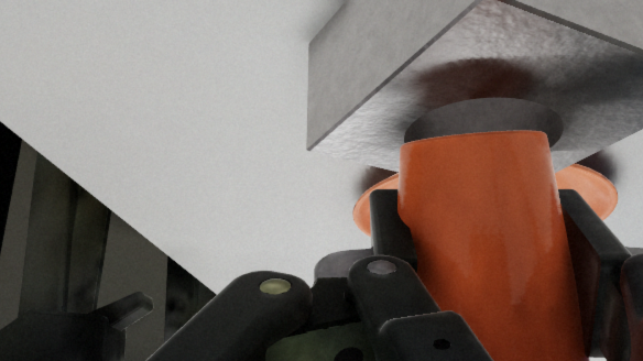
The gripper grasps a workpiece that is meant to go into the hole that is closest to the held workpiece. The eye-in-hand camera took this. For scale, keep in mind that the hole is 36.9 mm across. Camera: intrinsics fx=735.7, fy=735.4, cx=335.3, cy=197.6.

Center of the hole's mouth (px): (482, 136)
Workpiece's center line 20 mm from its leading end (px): (479, 233)
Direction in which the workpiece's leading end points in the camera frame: [-0.07, -1.00, 0.02]
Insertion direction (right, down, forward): [0.01, -0.93, 0.38]
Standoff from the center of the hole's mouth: 9 mm
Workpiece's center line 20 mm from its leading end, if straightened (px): (478, 228)

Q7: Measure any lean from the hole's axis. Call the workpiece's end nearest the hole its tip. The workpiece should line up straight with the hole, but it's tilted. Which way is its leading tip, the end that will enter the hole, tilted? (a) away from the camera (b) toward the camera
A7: b

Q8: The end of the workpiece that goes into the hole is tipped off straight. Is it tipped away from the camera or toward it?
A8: toward

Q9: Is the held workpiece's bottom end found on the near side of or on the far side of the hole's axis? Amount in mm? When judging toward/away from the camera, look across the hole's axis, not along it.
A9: 18 mm to the near side

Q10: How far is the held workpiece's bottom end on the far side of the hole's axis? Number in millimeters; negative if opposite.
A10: -18
